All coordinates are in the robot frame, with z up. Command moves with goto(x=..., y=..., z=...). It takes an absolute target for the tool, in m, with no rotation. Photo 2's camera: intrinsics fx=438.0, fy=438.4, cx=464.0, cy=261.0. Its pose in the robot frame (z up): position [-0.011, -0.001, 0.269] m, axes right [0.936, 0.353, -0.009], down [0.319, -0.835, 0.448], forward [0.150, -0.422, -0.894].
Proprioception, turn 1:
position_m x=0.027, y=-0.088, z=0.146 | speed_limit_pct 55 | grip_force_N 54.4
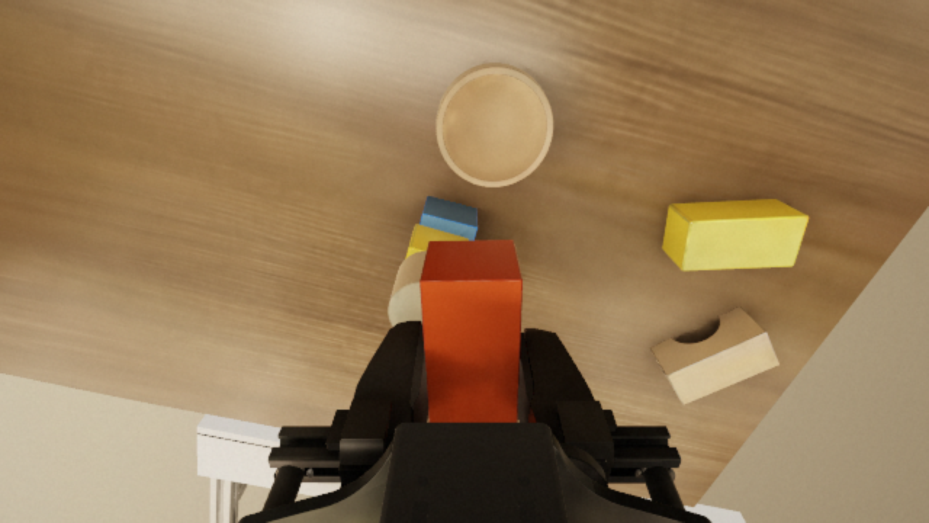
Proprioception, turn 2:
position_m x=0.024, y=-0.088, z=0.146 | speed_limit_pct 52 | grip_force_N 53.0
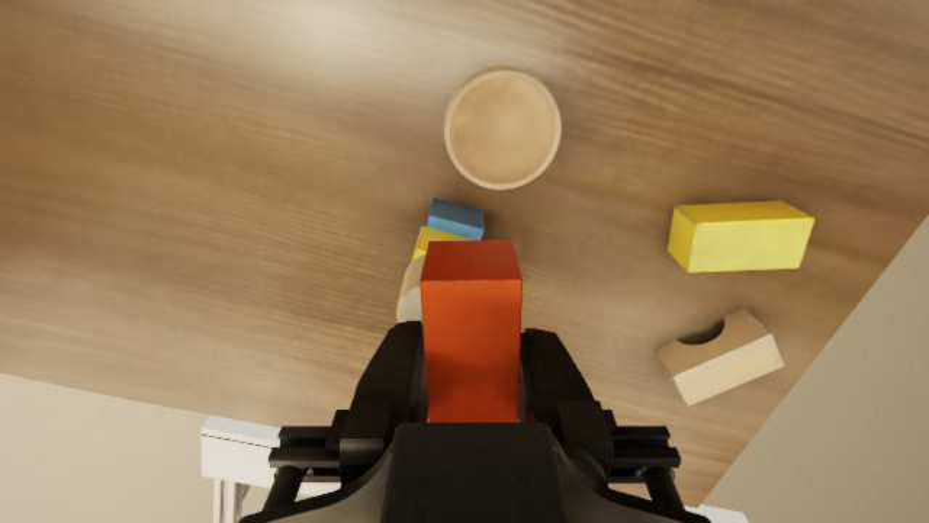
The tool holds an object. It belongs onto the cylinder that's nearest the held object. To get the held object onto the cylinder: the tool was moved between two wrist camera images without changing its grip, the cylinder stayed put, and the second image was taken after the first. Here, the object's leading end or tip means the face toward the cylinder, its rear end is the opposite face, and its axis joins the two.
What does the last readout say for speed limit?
52%

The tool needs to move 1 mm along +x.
goto(x=0.025, y=-0.088, z=0.146)

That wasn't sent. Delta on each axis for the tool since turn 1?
x=-0.003, y=0.000, z=0.000

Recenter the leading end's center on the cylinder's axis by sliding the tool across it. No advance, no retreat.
goto(x=0.012, y=-0.104, z=0.146)
